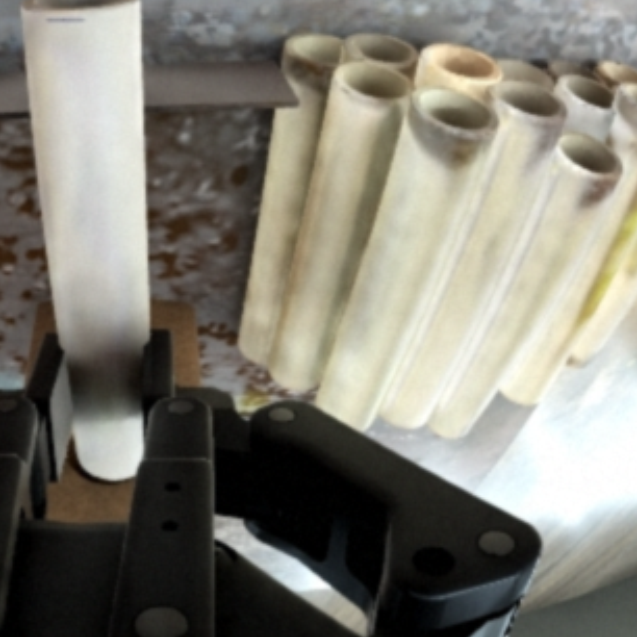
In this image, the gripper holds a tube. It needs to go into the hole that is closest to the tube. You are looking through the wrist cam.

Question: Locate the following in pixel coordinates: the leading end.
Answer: (115, 450)
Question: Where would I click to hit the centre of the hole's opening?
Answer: (108, 442)
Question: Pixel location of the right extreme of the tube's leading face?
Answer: (154, 446)
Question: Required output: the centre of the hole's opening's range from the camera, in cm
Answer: 20.2 cm
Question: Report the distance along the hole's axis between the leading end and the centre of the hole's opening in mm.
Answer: 7.8 mm
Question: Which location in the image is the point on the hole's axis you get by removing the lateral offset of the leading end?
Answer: (107, 434)
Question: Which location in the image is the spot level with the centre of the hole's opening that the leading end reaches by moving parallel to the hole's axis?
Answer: (116, 458)
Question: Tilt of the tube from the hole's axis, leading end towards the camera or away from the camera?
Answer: towards
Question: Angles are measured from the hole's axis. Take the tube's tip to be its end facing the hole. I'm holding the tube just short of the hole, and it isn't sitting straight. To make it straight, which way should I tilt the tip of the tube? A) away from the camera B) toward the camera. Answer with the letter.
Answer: A
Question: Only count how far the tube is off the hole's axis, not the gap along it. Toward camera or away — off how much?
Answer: 5.4 mm toward the camera.
